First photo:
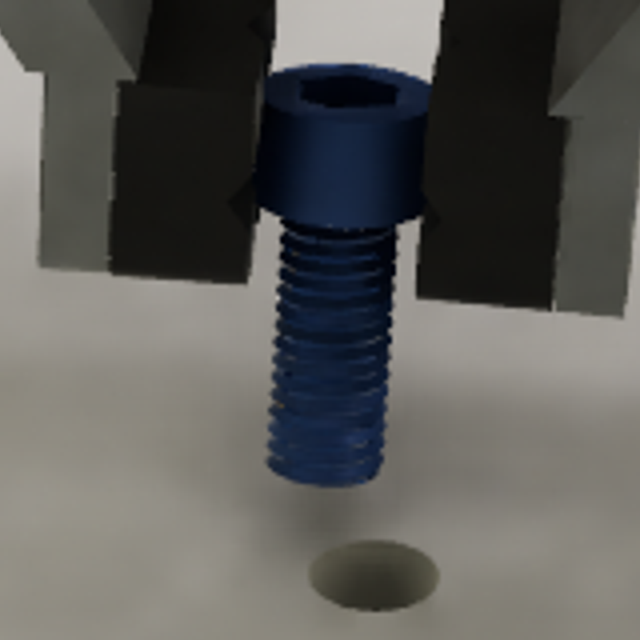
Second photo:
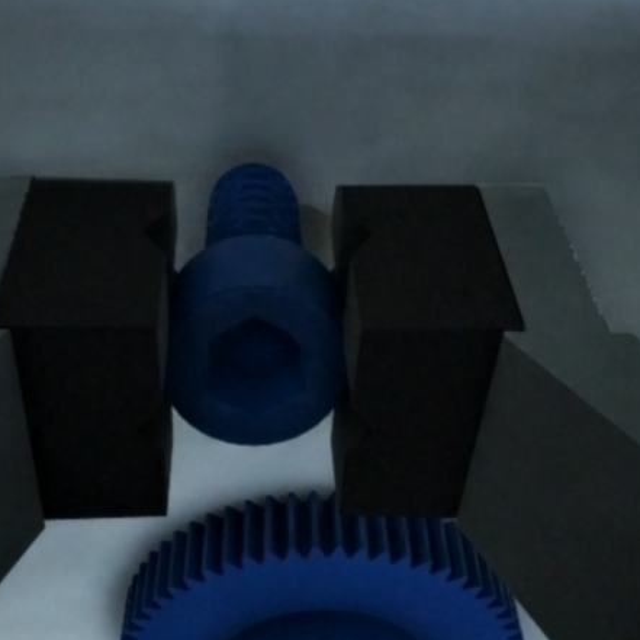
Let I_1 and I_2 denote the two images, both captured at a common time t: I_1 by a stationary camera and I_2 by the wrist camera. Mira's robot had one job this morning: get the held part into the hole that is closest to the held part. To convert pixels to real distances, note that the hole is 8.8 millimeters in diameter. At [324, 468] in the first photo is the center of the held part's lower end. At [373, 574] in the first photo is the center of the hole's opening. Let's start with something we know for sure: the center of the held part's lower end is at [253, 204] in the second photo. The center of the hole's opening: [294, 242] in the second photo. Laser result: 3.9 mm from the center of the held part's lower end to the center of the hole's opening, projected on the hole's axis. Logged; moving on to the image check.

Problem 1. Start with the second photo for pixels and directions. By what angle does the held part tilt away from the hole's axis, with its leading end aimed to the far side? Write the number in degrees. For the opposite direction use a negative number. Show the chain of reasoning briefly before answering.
Leading end at [253, 204]
20 mm back along its center line: [254, 312]
If it were straight, that would be at [248, 354]
The difference has a component of 39.1 px to the near side
At about 10.11 px/mm, that's 39.1 / 10.11 = 3.9 mm
Its rear end leans asin(3.9 / 20) = 11° that way, so its leading end points to the far side
Answer: 11
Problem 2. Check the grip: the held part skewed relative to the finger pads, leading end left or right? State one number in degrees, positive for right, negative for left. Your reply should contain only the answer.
1
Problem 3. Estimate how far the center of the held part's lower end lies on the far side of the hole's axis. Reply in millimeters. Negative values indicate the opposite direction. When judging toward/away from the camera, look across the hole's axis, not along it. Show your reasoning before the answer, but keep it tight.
The second photo: leading end at [253, 204], hole at [294, 242]
The first photo: leading end at [324, 468], hole at [373, 574]
Let g be the gap along the axis, d the offset away from the second photo's camera, and s the offset to the right in the second photo
s ≈ -3.9 mm
In the second photo it looks -3.5 mm out along the axis: 0.59 g + 0.8 d + 0.03 s = -3.5
In the first photo it looks 7.3 mm out along the axis: 0.84 g - 0.54 d - 0.02 s = 7.3
Solving: g = 4.0 mm, d = -7.2 mm
Answer: -7.2
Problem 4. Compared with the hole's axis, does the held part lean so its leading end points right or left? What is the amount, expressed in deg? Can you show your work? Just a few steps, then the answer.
Leading end at [253, 204]
20 mm back along its center line: [254, 312]
If it were straight, that would be at [248, 354]
The difference has a component of 6.8 px right
At about 13.46 px/mm, that's 6.8 / 13.46 = 0.5 mm
Its rear end leans asin(0.5 / 20) = 1° that way, so its leading end points left
Answer: left, 1 deg
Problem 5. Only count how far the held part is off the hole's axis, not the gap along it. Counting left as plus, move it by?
-3.9 mm
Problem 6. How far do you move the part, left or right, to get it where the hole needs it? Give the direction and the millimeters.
3.9 mm right
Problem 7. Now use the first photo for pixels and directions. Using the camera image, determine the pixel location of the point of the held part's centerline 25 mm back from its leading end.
[346, 128]
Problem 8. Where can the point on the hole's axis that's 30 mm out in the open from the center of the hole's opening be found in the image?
[386, 200]
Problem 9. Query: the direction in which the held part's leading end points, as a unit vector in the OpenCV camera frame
[-0.03, 0.91, 0.42]
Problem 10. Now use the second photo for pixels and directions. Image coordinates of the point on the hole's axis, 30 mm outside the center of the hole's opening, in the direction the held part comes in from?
[299, 482]
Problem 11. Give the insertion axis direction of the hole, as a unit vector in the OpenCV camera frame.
[-0.01, -0.58, 0.81]
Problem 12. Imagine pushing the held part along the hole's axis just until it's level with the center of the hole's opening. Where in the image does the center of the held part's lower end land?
[254, 181]
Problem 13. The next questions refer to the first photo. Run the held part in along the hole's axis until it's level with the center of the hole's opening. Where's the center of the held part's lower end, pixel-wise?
[322, 515]
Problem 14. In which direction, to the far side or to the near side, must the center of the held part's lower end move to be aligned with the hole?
near side
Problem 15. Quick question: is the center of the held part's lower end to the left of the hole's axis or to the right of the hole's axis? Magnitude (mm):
left, 3.6 mm
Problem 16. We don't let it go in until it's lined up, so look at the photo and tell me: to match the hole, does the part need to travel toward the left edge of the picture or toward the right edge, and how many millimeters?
Toward the right edge, 3.6 mm
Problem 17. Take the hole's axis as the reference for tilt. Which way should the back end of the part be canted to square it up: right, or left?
It should be canted left.
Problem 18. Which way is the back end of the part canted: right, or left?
It's canted right.
